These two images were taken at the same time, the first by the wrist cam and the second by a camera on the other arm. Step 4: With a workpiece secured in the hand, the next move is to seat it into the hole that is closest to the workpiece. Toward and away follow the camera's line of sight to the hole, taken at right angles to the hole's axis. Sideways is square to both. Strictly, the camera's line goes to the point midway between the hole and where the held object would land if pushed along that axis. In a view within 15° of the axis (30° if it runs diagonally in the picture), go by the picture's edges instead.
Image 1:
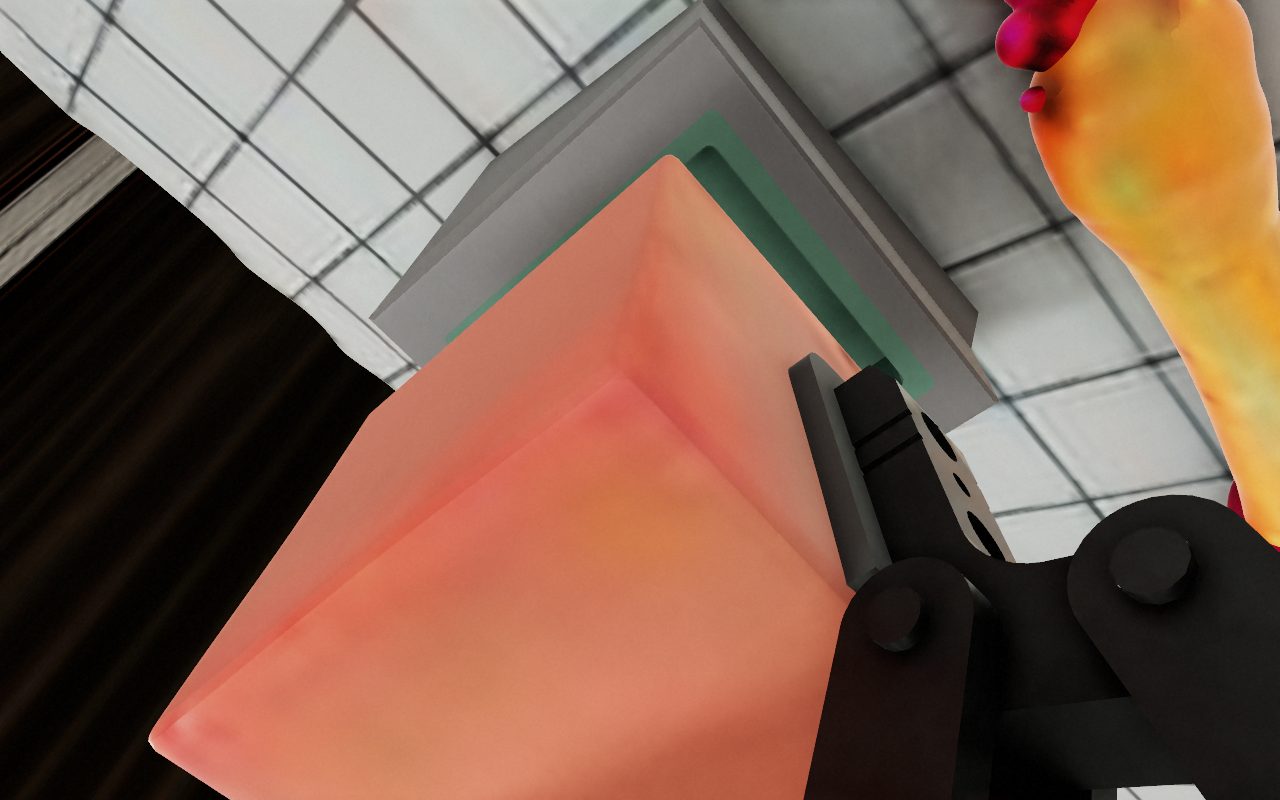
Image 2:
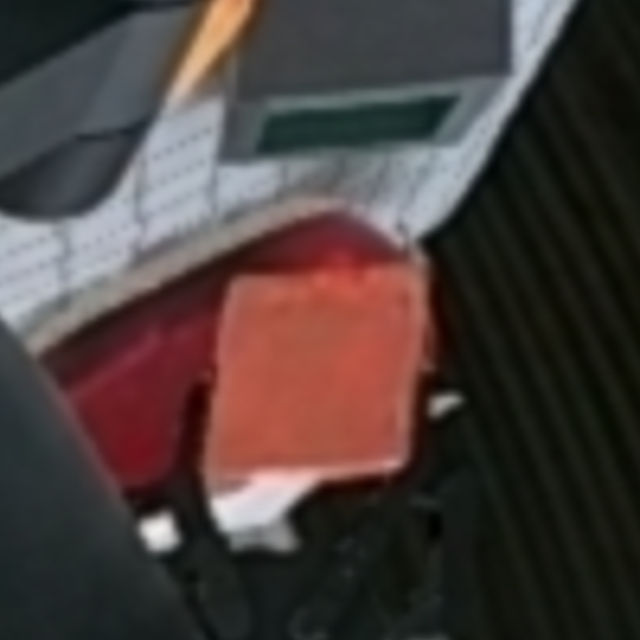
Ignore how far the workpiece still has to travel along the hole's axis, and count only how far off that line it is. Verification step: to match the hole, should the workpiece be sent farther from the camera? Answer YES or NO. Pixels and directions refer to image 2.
NO

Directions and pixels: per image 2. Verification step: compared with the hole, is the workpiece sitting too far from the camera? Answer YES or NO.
YES

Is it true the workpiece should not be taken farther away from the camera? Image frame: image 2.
Yes

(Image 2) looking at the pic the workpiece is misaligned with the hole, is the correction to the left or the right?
to the right

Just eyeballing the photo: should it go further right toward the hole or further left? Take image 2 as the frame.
It should go further right.

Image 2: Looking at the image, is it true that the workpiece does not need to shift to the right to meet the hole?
No
